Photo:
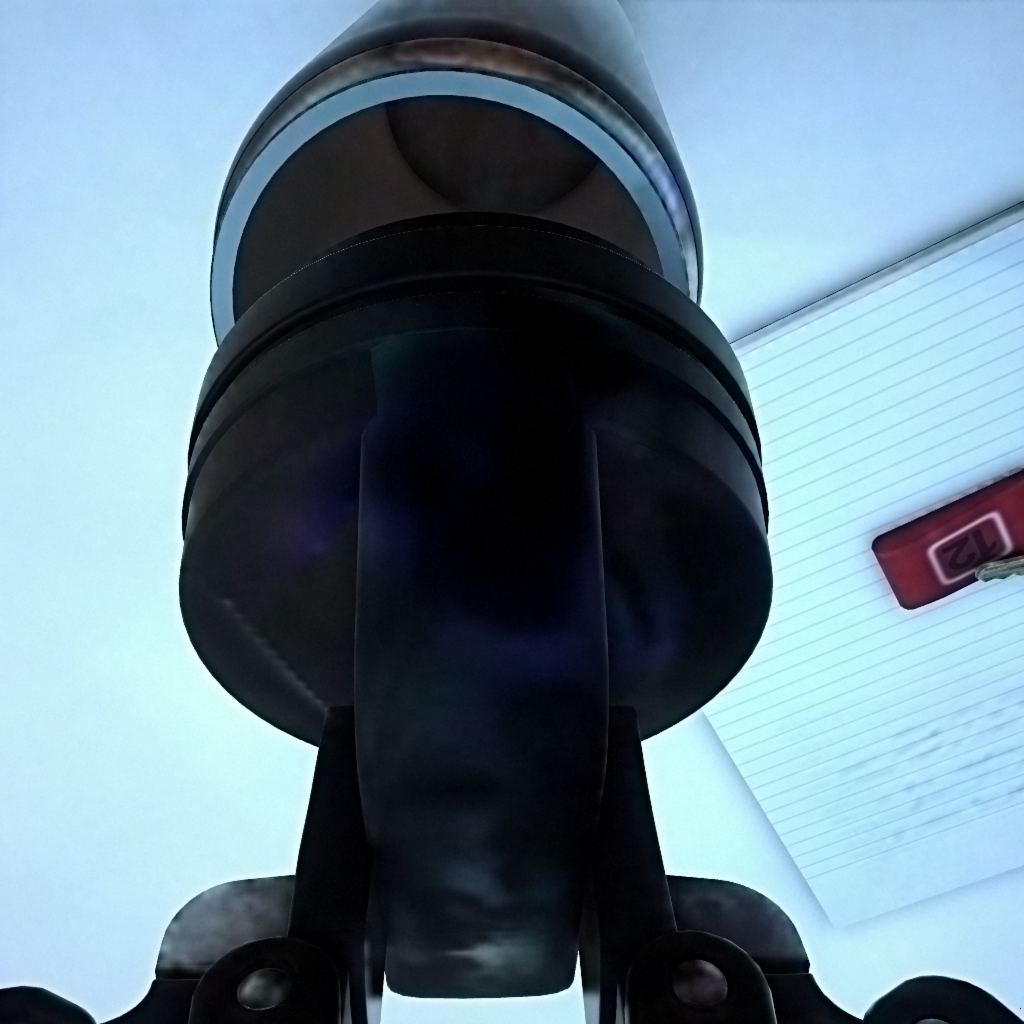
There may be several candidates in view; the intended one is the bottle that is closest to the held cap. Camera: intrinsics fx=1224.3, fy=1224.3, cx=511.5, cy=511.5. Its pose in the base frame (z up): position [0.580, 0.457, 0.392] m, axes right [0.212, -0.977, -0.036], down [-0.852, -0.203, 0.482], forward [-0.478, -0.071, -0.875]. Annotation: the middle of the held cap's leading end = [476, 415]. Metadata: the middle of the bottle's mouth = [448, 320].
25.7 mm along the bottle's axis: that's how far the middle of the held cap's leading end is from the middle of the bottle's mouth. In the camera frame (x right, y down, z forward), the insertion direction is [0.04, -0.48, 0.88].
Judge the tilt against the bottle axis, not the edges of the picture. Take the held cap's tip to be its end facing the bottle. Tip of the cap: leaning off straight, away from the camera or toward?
Toward
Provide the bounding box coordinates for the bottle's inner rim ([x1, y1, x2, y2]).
[231, 92, 667, 511]
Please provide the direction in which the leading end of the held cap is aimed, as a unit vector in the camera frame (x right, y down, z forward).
[-0.03, -0.74, 0.67]
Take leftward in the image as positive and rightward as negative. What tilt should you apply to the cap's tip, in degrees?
-7°
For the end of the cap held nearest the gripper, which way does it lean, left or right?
right
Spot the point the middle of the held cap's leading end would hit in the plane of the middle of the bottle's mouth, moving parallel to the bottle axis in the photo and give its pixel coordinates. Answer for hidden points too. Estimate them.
[485, 350]
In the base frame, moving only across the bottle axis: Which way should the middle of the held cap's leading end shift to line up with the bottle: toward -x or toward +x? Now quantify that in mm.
+x, 3.8 mm
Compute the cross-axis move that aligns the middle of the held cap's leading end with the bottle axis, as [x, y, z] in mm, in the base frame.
[3.8, 6.9, 0.0]
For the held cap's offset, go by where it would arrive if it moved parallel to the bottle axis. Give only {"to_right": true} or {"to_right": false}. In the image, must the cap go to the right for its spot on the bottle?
{"to_right": false}
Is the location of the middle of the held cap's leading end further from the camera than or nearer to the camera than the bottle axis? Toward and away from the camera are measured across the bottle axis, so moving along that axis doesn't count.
Further
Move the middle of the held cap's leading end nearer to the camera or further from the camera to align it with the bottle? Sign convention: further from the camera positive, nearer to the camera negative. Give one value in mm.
-3.9
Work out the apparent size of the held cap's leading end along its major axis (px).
483 px
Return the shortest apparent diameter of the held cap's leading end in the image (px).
355 px
